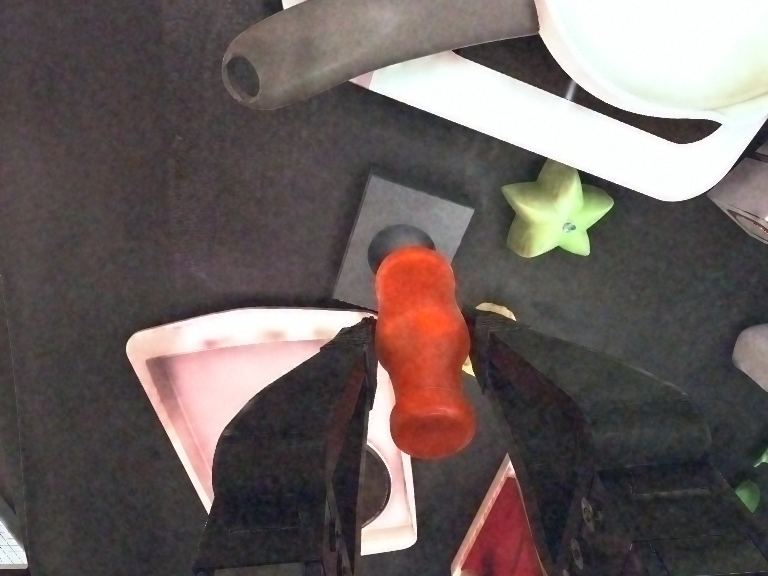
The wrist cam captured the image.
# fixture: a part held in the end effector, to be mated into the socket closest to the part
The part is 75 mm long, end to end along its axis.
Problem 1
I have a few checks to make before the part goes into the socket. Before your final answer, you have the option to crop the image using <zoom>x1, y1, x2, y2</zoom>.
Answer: <zoom>250, 196, 630, 576</zoom>
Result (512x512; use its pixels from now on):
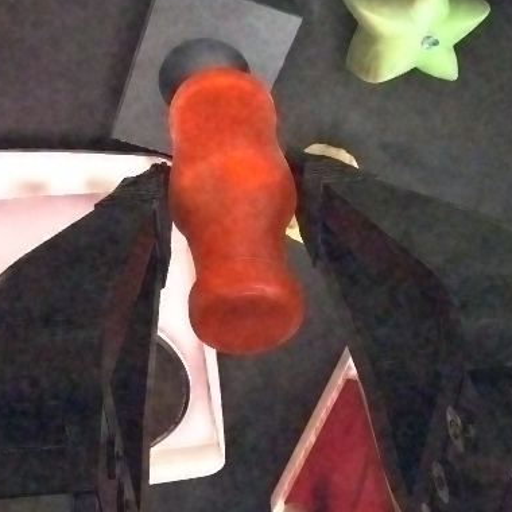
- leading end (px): x=221, y=110
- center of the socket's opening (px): x=204, y=81
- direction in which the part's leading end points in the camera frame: [-0.01, -0.53, 0.85]
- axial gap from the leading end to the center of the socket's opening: 29.8 mm
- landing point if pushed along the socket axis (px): x=216, y=70
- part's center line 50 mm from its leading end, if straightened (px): x=234, y=217

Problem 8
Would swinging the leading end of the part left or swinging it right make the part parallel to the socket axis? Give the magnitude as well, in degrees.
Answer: right, 1 deg

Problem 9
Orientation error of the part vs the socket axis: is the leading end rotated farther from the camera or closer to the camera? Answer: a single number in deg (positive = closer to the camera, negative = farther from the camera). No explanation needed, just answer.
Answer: 4

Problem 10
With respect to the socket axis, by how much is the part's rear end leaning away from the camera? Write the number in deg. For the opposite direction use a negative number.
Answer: 4

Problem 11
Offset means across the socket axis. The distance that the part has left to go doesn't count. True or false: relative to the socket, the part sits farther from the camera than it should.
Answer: False
